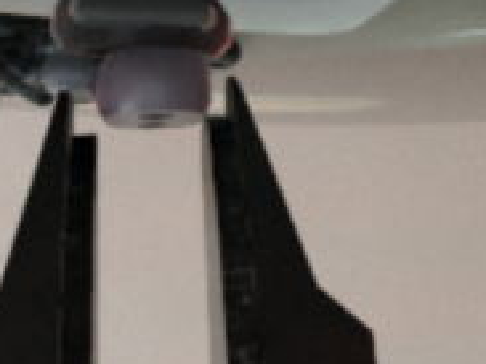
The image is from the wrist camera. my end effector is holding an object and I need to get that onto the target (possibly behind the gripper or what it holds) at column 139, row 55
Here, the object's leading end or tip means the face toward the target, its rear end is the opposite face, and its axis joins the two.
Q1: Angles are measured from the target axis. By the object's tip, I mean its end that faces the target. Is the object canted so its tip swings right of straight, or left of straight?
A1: Left
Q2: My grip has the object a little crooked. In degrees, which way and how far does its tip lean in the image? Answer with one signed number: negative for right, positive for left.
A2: 5°
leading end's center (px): [152, 63]
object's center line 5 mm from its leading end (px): [153, 103]
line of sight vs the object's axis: 79 deg
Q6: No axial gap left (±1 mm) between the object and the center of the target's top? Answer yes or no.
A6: yes
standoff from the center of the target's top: 0.9 mm
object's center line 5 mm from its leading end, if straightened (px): [149, 103]
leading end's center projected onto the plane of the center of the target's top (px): [153, 56]
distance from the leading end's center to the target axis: 1.6 mm
